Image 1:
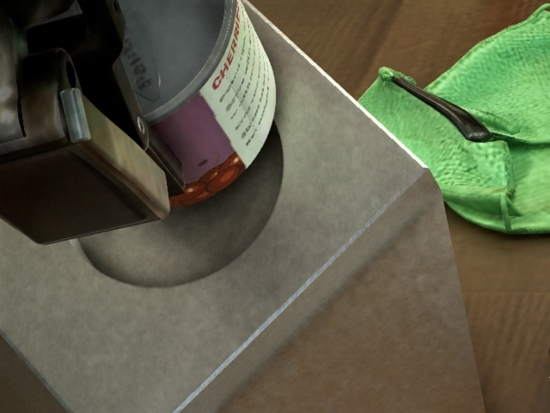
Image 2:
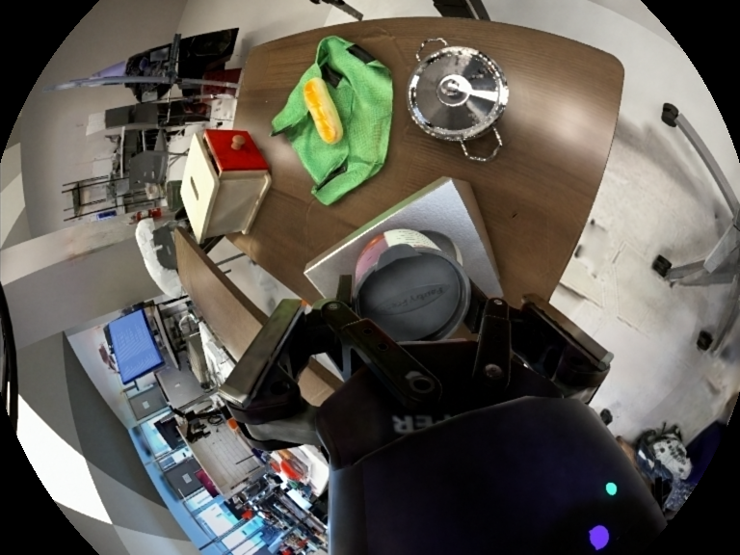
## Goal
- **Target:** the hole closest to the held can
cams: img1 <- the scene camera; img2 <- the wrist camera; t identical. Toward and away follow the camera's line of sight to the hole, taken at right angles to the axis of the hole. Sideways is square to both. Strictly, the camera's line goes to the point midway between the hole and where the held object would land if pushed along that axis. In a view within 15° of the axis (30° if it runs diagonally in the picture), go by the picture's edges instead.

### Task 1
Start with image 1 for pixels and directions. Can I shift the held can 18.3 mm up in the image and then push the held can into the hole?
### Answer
Not yet. That move goes the wrong way. Shift the held can 18.3 mm down in the image. Then push it straight in.

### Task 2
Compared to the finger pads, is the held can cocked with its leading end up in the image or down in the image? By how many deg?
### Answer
up, 0.4 degrees

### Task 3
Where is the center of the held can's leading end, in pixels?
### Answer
(168, 106)

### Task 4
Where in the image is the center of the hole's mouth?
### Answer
(167, 173)

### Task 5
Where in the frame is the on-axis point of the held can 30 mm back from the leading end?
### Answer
(131, 59)

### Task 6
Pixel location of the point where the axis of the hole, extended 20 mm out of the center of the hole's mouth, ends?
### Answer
(142, 146)

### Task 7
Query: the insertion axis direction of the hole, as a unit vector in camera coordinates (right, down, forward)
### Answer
[0.27, 0.33, 0.91]

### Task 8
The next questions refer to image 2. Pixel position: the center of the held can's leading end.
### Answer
(399, 270)

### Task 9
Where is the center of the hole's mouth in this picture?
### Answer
(422, 273)

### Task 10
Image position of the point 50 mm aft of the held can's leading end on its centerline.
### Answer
(413, 306)

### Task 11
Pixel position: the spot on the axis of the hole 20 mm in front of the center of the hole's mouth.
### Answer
(429, 285)

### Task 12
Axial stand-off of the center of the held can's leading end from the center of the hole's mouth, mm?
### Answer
2.9 mm

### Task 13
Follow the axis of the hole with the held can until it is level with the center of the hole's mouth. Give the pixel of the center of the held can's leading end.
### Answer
(398, 268)

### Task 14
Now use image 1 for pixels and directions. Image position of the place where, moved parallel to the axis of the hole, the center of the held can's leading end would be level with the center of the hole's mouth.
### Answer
(171, 110)

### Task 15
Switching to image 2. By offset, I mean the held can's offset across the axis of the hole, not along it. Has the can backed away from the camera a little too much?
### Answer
No

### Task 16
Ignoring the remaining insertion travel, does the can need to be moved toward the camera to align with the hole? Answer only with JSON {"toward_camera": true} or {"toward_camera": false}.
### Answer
{"toward_camera": false}
